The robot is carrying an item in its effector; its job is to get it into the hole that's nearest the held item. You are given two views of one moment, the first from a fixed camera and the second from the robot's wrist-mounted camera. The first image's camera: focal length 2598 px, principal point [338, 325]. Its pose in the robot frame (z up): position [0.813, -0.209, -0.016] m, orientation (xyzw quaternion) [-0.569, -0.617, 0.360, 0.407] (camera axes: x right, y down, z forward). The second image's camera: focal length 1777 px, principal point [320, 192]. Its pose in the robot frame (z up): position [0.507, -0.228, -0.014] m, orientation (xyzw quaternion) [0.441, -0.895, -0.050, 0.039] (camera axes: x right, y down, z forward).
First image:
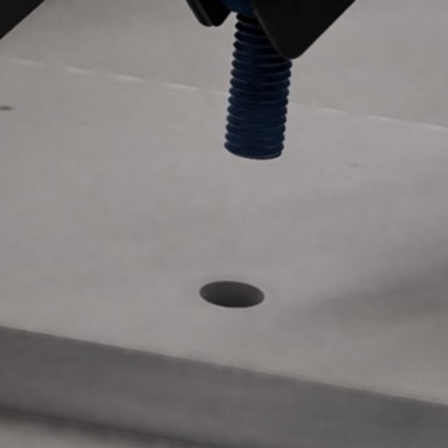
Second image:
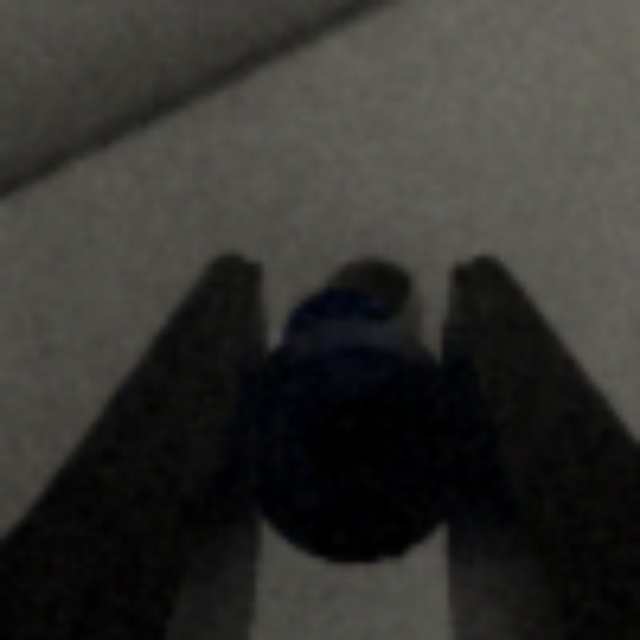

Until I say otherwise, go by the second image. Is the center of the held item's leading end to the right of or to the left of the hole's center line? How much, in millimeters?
Left, 3.5 mm
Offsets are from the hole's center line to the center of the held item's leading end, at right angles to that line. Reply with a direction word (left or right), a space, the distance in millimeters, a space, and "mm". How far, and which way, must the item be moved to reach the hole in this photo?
right 3.5 mm
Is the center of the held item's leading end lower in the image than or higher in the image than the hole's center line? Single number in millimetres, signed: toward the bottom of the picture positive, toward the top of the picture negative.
-2.3
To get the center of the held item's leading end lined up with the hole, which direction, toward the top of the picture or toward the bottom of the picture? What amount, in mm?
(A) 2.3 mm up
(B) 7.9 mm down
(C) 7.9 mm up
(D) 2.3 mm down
D
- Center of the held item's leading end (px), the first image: [253, 150]
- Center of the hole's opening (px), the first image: [232, 293]
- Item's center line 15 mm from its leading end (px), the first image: [263, 45]
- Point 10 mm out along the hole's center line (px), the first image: [237, 227]
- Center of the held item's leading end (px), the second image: [338, 341]
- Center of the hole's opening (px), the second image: [370, 311]
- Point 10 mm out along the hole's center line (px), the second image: [376, 335]
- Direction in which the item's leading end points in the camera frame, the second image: [-0.02, -0.13, 0.99]
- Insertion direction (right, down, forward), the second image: [-0.03, -0.12, 0.99]
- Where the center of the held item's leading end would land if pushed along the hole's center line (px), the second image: [328, 284]
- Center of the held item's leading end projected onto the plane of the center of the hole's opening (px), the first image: [240, 306]
